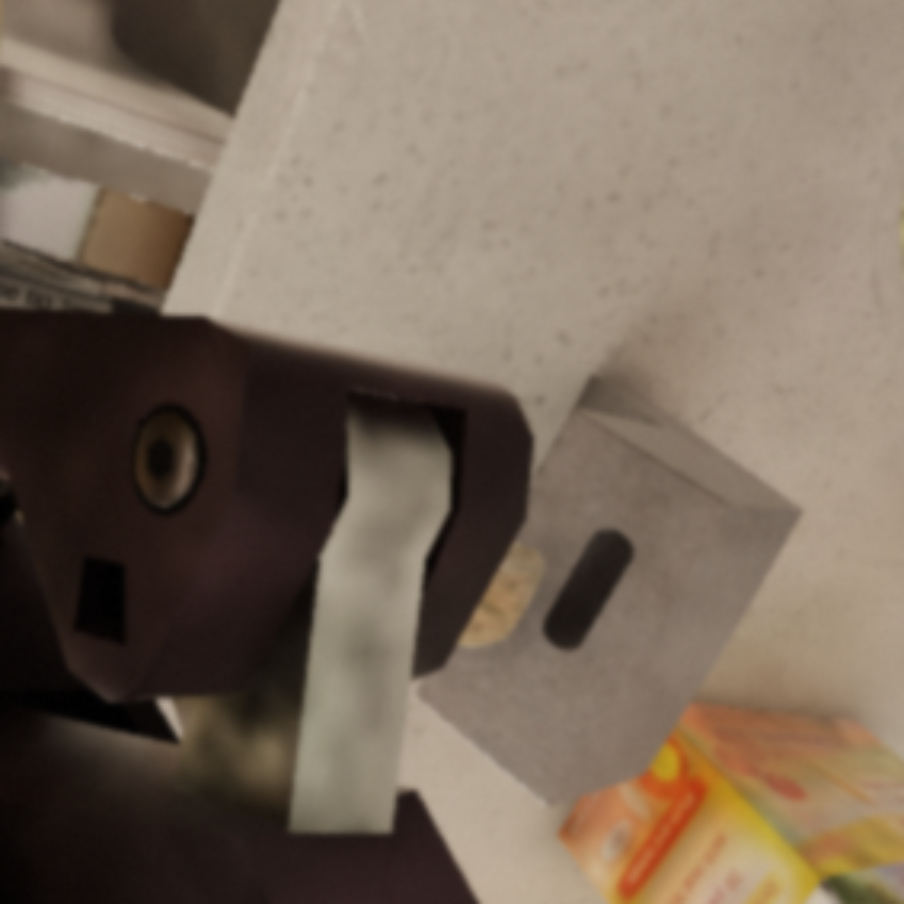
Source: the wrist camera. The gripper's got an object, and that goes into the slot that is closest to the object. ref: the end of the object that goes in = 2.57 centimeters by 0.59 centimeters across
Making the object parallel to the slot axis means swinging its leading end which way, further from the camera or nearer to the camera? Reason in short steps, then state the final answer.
Leading end at [525, 597]
10 mm back along its center line: [497, 595]
If it were straight, that would be at [501, 598]
The difference has a component of 4.4 px further from the camera
At about 3.97 px/mm, that's 4.4 / 3.97 = 1.1 mm
Its back end leans asin(1.1 / 10) = 6° that way, so its leading end points nearer to the camera
So: further

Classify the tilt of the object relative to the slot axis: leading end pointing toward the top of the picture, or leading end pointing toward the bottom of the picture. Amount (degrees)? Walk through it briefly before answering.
Leading end at [525, 597]
10 mm back along its center line: [497, 595]
If it were straight, that would be at [501, 598]
The difference has a component of 3.2 px toward the top of the picture
At about 4.58 px/mm, that's 3.2 / 4.58 = 0.7 mm
Its back end leans asin(0.7 / 10) = 4° that way, so its leading end points toward the bottom of the picture
So: down, 4°

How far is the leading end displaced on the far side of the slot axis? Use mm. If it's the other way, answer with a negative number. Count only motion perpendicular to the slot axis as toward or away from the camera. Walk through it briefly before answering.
Leading end at [525, 597], slot at [587, 590]
Gap along the axis ≈ 14.7 mm
Pushed straight in, it lands at [557, 596]
Its miss has a component of 29.7 px further from the camera
Scale that way ≈ 3.83 px/mm
Offset = 29.7 / 3.83 = 7.8 mm
So: 7.8
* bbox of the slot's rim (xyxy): [544, 528, 633, 650]
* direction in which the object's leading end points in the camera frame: [0.68, 0.32, 0.66]
